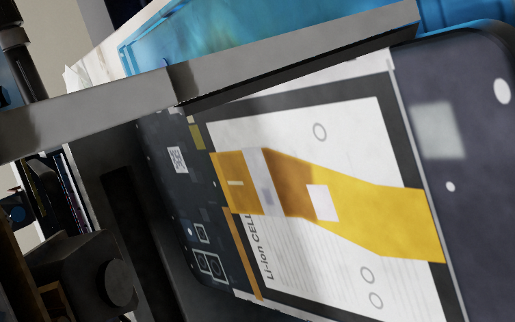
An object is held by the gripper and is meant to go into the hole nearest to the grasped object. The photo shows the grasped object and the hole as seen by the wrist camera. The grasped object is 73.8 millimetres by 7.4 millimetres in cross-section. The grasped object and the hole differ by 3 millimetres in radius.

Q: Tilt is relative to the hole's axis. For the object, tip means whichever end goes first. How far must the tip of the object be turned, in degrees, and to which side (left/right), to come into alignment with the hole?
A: 11 degrees, right
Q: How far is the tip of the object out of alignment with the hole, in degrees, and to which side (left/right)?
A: 11 degrees, left
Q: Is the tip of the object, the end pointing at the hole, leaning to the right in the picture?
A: No
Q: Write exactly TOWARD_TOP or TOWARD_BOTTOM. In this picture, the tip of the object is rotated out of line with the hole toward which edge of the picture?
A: TOWARD_BOTTOM
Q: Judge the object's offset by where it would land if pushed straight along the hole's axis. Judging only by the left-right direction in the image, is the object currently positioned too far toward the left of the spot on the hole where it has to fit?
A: No
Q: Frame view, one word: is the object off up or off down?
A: up
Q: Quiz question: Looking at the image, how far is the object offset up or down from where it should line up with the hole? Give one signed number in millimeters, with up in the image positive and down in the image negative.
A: +27 mm
